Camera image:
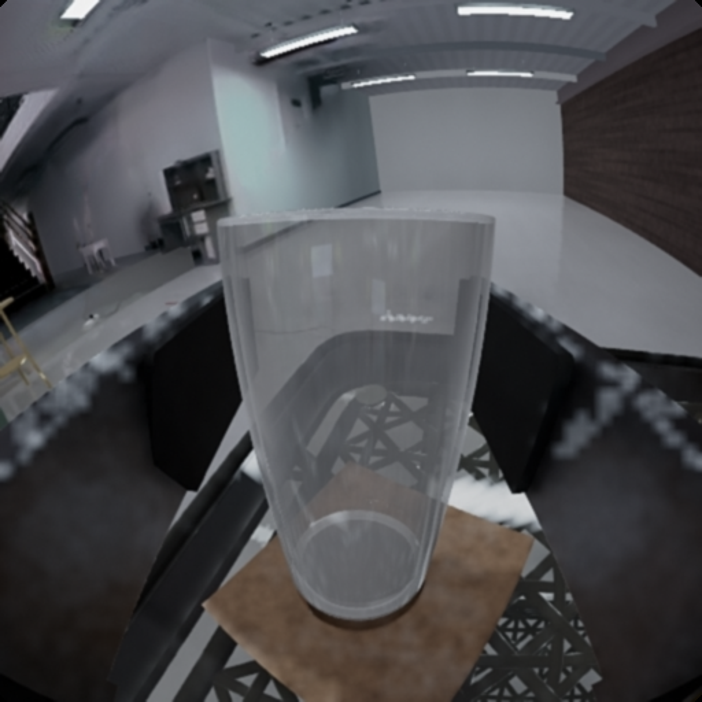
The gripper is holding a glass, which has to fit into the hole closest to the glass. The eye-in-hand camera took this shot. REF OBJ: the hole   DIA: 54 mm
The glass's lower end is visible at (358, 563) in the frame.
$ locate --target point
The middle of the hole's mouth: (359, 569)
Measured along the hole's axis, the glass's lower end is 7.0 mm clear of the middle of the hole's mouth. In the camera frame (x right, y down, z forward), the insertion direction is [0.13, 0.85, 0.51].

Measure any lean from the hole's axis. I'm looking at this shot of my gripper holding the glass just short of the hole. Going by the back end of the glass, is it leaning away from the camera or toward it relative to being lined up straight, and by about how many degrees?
Away from the camera, 7°
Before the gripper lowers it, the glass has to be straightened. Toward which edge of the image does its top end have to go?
Left
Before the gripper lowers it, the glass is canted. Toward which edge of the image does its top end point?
Right
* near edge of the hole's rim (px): (377, 627)
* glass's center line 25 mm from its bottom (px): (358, 526)
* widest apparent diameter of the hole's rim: 132 px
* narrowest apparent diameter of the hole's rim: 113 px
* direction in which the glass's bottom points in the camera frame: [0.02, 0.92, 0.38]
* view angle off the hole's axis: 23°
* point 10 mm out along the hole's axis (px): (356, 560)
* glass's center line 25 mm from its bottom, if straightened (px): (350, 535)
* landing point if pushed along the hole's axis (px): (360, 569)
